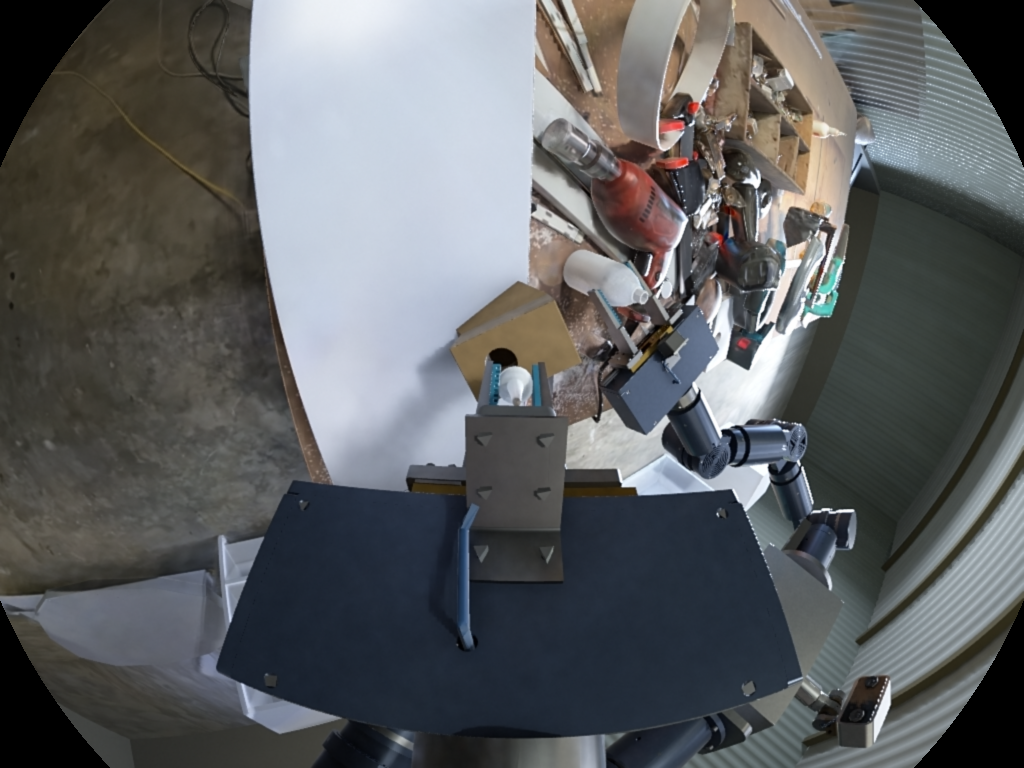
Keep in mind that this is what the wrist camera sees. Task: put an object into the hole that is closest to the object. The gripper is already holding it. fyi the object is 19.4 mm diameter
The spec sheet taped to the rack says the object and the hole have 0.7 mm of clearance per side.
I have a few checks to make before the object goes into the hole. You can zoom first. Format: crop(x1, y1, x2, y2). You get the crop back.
crop(430, 320, 600, 490)
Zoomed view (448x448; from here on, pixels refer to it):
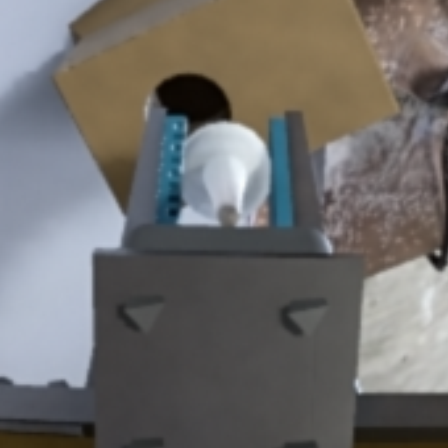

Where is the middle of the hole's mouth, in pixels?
(188, 115)

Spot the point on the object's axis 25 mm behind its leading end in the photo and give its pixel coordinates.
(225, 181)

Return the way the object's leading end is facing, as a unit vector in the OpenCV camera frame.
[0.00, -0.10, 1.00]

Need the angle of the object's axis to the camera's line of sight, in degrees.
6

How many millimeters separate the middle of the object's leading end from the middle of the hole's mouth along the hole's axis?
Can't tell exactly from nearly end-on: probably 24 to 49 mm. A look from the side would help.

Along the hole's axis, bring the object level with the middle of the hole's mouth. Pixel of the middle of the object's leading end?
(224, 127)

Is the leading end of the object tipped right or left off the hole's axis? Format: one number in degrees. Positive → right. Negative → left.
-1

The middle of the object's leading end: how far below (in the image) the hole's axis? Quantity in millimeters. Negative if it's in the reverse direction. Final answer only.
3.1

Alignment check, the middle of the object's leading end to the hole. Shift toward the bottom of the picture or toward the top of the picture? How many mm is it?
3.1 mm up

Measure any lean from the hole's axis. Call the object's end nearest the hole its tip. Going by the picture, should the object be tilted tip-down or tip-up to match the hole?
tip-up

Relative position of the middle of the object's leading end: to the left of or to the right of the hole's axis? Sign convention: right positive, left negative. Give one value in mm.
8.7

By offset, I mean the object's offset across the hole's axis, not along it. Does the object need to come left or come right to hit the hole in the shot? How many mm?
Left, 8.7 mm
